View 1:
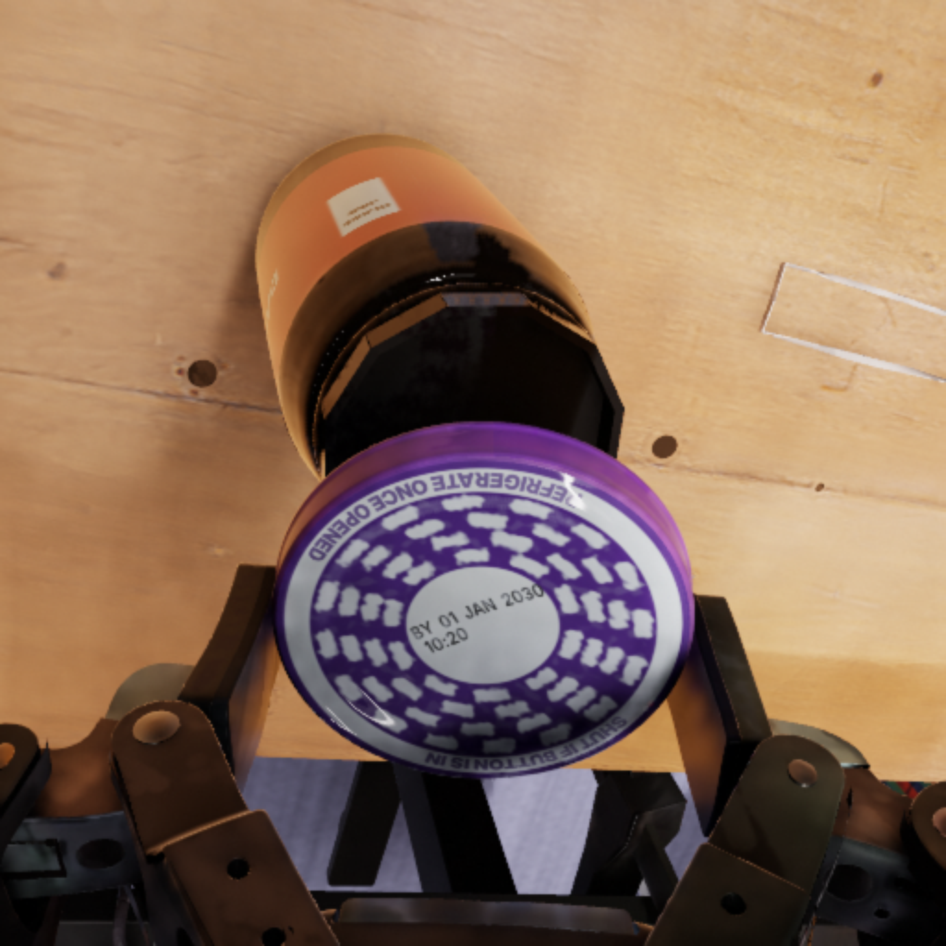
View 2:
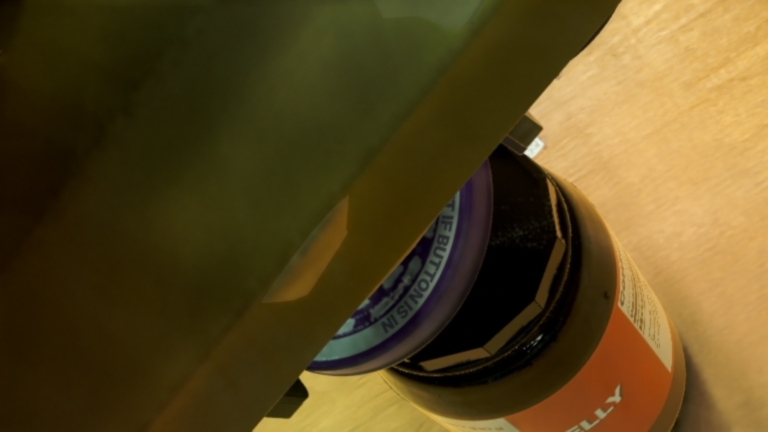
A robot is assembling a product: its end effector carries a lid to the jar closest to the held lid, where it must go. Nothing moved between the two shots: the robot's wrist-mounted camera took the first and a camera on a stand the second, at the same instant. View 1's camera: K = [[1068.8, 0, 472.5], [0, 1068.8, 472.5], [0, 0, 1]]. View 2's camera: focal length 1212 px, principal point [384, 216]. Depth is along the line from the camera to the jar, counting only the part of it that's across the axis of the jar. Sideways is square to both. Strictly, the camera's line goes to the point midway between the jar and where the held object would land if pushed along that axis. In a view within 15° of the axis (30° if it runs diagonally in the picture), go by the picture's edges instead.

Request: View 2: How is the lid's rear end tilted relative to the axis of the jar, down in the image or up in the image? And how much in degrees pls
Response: Down, 14°

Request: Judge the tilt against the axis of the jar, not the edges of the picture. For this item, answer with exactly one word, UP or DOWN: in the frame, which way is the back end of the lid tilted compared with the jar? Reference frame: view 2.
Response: DOWN

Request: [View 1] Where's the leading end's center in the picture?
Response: [483, 599]

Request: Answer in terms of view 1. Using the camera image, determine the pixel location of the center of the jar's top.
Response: [477, 450]

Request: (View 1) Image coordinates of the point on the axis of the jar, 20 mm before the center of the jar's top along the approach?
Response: [503, 502]

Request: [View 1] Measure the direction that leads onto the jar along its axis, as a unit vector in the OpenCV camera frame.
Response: [-0.23, -0.48, 0.85]

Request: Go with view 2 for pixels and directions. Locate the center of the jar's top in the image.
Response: [434, 239]

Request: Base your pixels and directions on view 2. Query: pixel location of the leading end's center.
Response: [348, 213]

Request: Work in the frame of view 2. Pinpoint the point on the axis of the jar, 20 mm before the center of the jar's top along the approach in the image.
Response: [402, 207]

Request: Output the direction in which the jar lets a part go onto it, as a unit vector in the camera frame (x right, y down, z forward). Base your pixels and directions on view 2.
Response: [0.40, 0.37, 0.84]

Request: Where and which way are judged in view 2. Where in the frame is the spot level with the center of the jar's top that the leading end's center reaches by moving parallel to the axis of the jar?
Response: [421, 278]

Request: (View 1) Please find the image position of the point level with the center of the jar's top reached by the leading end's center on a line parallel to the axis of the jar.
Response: [433, 477]

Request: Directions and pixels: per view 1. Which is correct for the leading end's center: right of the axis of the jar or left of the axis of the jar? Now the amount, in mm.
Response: Left, 10 mm

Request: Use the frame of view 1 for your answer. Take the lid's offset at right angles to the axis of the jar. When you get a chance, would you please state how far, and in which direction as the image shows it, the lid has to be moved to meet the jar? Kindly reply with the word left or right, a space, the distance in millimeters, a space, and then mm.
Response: right 10 mm

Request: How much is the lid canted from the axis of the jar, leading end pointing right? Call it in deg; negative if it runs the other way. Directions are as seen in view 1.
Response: 14
